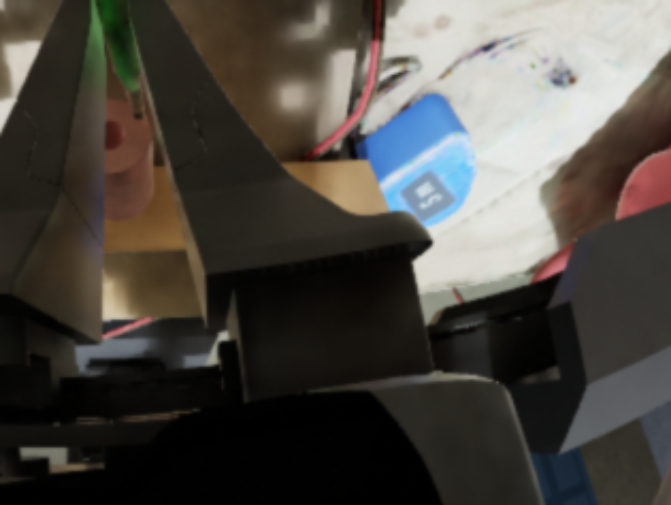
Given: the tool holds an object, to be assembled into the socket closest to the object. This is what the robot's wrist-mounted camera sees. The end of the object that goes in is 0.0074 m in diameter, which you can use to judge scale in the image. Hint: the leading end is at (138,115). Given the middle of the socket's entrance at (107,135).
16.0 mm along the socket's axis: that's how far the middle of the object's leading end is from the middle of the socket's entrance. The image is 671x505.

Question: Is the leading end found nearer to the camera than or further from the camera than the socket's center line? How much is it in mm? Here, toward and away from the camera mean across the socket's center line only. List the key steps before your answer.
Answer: Leading end at (138,115), socket at (107,135)
Gap along the axis ≈ 16.0 mm
Pushed straight in, it lands at (141,143)
Its miss has a component of 12.1 px nearer to the camera
Scale that way ≈ 2.91 px/mm
Offset = 12.1 / 2.91 = 4.2 mm
Answer: 4.2 mm nearer
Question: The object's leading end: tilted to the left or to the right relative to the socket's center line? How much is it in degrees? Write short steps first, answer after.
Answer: Leading end at (138,115)
30 mm back along its center line: (123,47)
If it were straight, that would be at (133,47)
The difference has a component of 9.9 px to the left
At about 4.32 px/mm, that's 9.9 / 4.32 = 2.3 mm
Its back end leans asin(2.3 / 30) = 4° that way, so its leading end points to the right
Answer: 4° right
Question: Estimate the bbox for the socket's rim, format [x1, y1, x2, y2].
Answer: [91, 120, 124, 150]
